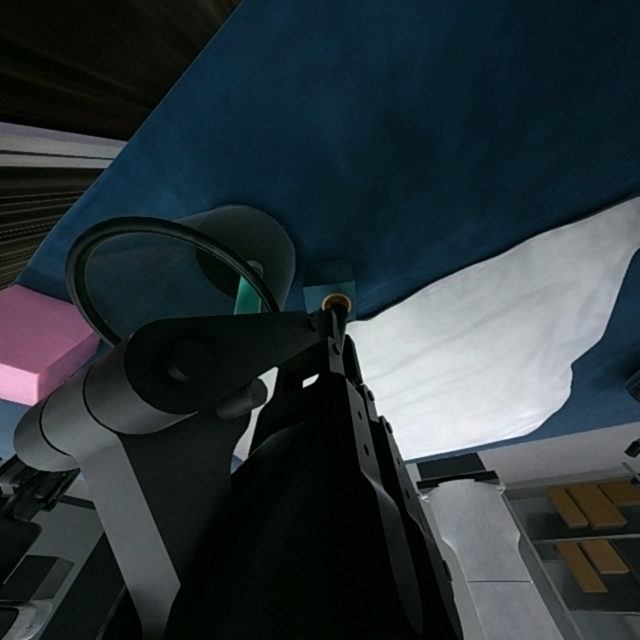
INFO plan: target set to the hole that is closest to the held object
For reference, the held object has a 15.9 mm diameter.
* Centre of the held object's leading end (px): (337, 312)
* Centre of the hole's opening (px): (336, 306)
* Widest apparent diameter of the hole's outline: 25 px
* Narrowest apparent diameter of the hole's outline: 21 px
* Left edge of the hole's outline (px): (324, 307)
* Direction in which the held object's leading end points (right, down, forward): [0.19, -0.58, 0.79]
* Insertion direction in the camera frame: [0.02, -0.60, 0.80]
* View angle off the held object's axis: 35 degrees
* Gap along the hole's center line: 8 mm
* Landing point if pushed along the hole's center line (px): (336, 306)

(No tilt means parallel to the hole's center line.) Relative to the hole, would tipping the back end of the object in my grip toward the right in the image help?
Yes

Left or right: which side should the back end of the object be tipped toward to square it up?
Right
